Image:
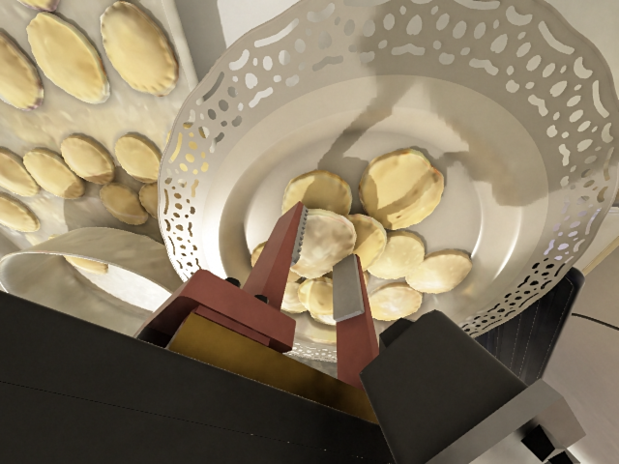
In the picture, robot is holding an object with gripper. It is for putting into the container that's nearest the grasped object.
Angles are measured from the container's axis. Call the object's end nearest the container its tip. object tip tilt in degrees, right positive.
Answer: -5

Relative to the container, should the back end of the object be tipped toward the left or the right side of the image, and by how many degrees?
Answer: Toward the left side, 5 degrees

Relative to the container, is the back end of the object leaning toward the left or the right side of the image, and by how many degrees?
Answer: Toward the right side, 5 degrees

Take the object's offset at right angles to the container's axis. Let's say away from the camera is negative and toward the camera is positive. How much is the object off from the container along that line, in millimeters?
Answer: +33 mm

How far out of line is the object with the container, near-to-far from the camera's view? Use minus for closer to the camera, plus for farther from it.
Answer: -33 mm

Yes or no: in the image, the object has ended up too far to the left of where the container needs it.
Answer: Yes

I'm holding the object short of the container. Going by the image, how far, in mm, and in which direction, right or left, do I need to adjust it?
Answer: 29 mm, right

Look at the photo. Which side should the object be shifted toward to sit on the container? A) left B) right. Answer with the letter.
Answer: B
